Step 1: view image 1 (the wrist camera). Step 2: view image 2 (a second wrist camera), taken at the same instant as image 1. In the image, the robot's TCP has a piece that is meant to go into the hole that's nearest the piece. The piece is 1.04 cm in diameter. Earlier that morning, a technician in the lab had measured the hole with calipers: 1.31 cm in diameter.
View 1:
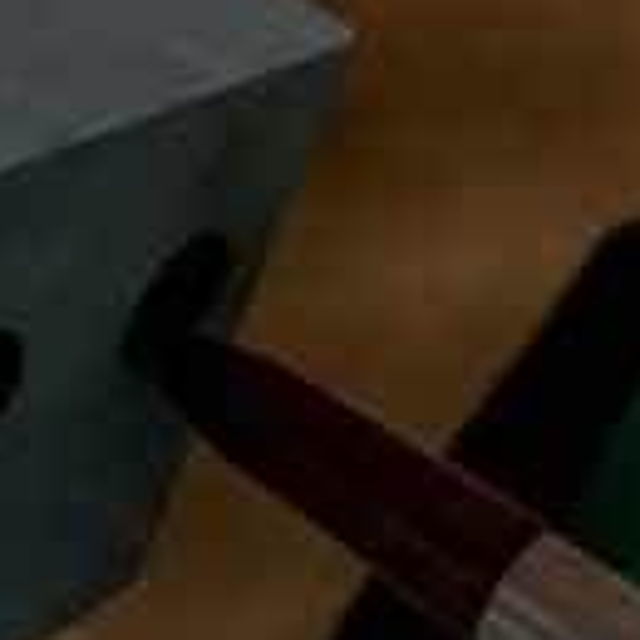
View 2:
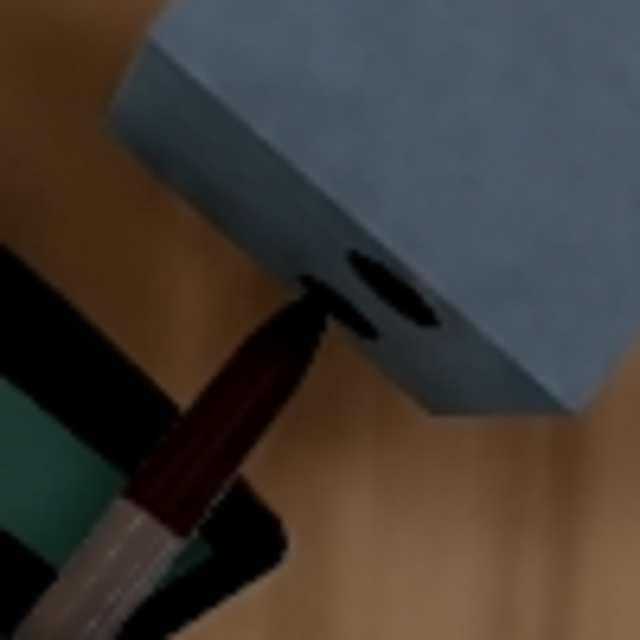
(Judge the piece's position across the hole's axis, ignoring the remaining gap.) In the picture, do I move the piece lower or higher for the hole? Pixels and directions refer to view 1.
Move it higher in the picture.

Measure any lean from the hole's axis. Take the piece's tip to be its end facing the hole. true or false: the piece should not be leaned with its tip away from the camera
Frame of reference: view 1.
true
